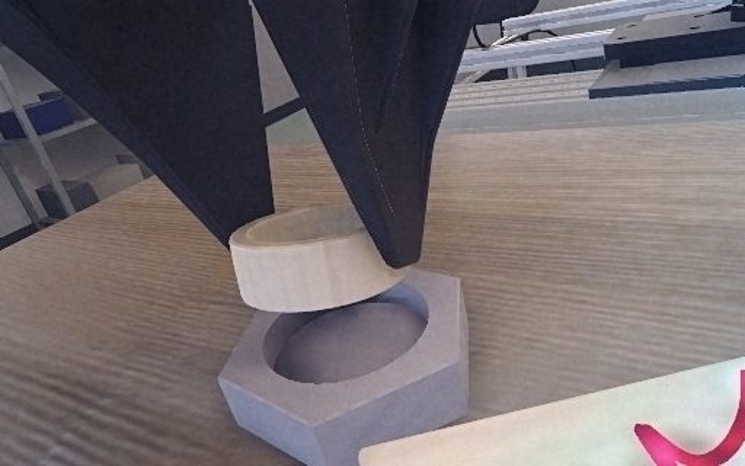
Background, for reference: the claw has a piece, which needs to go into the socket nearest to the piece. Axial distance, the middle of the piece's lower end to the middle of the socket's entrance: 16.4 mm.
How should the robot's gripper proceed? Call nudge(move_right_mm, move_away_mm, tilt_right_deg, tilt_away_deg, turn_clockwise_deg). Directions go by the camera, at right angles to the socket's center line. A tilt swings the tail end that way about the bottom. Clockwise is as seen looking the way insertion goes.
nudge(1.1, 2.0, -6, -9, 0)
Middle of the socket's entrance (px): [345, 324]
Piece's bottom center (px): [326, 276]
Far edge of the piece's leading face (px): [318, 254]
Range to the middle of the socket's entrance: 14.5 cm
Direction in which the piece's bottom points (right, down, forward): [0.15, 0.95, 0.26]
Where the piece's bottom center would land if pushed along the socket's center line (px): [342, 329]
